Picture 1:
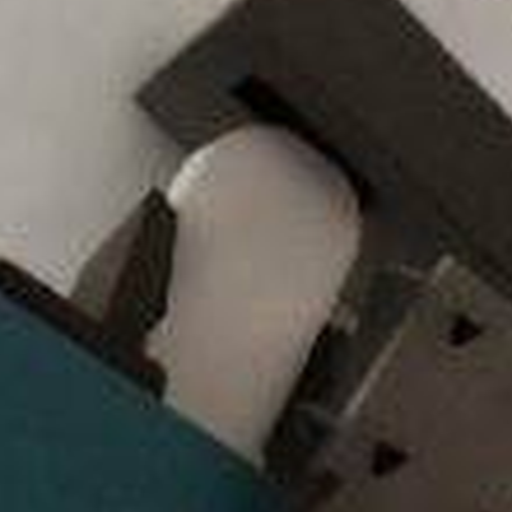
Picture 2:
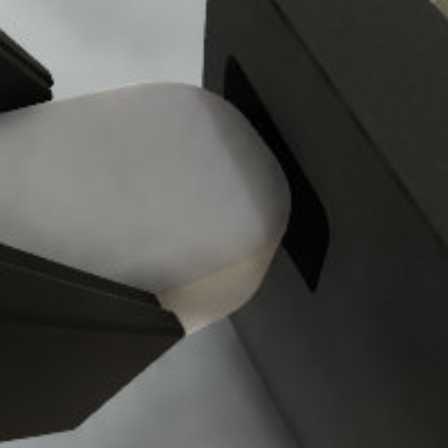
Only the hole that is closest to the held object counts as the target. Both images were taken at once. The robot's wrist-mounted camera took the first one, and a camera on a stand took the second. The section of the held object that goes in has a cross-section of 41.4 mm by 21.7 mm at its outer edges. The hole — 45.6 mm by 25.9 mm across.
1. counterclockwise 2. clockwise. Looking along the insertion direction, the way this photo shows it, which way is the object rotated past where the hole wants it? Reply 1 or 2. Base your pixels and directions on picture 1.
2
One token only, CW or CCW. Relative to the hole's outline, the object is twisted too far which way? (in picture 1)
CW
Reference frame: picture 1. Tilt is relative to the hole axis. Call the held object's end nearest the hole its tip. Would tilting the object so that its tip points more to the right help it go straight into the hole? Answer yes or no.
yes
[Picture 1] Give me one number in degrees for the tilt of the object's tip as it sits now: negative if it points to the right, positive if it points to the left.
+11°
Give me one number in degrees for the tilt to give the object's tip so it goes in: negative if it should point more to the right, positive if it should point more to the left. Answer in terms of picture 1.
-11°
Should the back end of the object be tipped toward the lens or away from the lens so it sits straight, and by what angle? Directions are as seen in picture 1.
Away from the lens, 11°
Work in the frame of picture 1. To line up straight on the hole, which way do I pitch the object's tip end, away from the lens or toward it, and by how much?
Toward the lens, 11°
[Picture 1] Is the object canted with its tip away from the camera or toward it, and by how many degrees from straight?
Tip away from the camera, 11°
